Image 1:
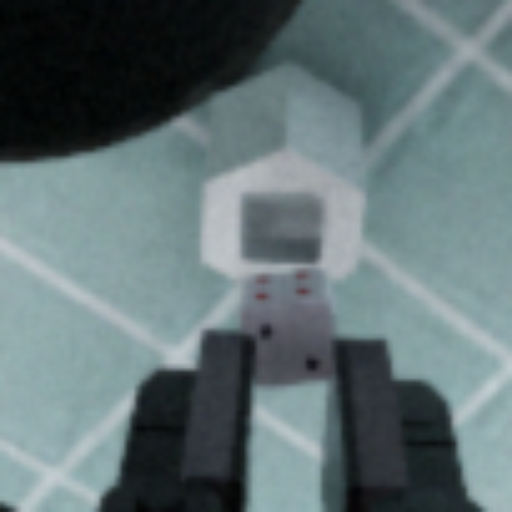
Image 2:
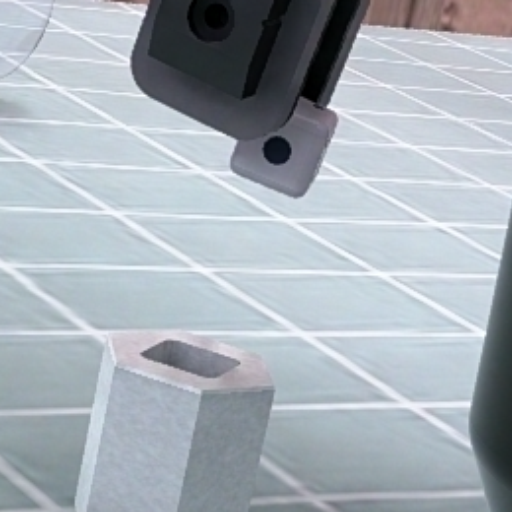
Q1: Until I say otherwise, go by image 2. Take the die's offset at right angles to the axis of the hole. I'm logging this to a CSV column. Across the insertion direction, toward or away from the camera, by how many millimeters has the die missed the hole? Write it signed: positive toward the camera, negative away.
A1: 3.1
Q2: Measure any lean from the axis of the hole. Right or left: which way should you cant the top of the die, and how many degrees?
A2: Left, 9 degrees
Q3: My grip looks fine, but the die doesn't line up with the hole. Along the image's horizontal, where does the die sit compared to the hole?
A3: To the right of it.
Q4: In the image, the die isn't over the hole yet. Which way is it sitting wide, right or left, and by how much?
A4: Right, 5.7 mm
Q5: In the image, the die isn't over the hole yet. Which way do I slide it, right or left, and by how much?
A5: Left, 5.7 mm
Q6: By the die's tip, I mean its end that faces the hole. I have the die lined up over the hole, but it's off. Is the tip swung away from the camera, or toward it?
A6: Away from the camera.
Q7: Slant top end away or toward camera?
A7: away
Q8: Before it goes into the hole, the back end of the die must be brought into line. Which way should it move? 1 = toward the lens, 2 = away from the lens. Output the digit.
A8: 2
